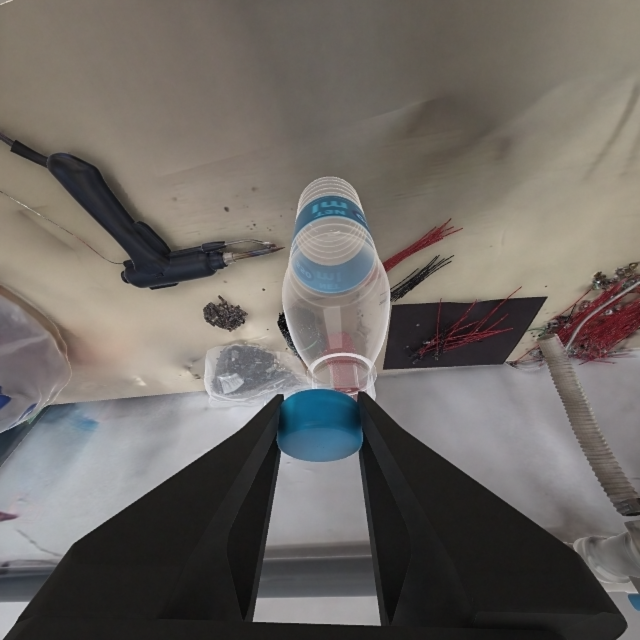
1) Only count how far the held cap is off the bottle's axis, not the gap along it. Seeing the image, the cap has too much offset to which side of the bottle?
The left
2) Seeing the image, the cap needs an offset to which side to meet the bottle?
The right
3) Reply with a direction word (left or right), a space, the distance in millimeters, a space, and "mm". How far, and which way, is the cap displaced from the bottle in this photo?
left 9.8 mm
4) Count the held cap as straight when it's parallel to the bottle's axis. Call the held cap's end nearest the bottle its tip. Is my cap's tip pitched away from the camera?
Yes.
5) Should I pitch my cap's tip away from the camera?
No.
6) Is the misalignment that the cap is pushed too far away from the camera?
Yes
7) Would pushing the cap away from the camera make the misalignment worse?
Yes
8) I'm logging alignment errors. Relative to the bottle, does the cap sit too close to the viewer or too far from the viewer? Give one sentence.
It sits too far from the viewer.
